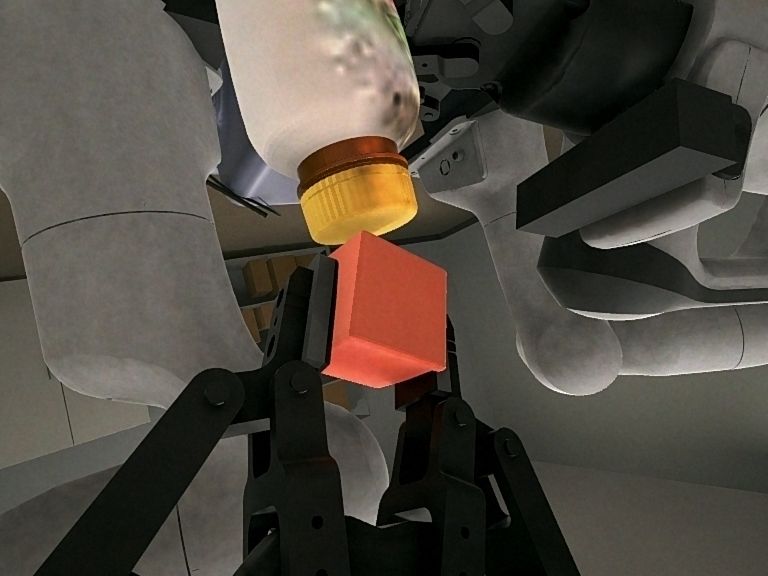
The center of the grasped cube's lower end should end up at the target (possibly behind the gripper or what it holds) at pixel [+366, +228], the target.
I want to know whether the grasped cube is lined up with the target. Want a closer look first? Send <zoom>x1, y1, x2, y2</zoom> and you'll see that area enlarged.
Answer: <zoom>220, 170, 470, 420</zoom>
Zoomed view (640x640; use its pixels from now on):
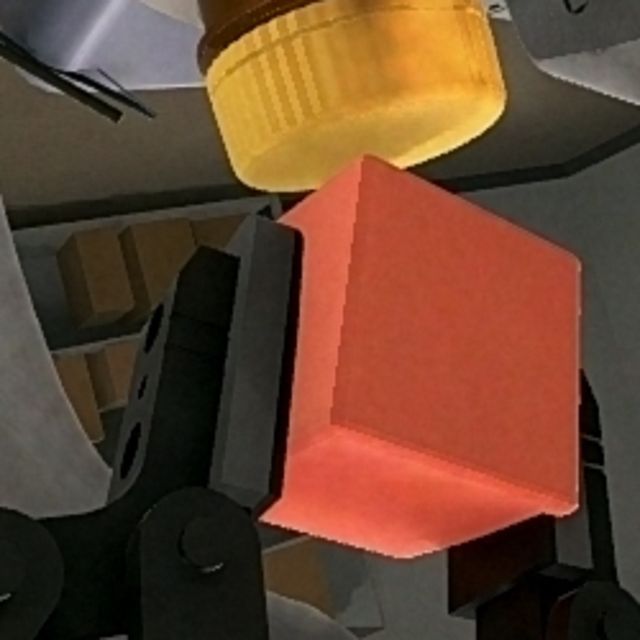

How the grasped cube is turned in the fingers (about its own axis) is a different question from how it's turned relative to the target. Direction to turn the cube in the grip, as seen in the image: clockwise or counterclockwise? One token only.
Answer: counterclockwise

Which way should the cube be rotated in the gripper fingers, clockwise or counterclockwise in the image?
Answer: Counterclockwise

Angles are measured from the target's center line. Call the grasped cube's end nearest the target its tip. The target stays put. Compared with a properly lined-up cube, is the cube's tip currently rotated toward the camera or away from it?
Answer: The tip is rotated 24.8° away from the camera.

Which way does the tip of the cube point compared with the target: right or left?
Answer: Right

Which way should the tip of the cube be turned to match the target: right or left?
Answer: Left
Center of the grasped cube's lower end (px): [398, 257]
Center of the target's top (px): [374, 150]
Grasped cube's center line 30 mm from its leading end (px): [377, 467]
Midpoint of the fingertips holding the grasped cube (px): [381, 340]
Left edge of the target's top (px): [241, 187]
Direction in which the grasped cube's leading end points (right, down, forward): [0.08, -0.88, 0.47]
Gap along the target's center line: 15.1 mm
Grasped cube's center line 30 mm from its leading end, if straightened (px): [458, 472]
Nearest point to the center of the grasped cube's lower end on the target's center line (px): [403, 255]
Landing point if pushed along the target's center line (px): [369, 151]
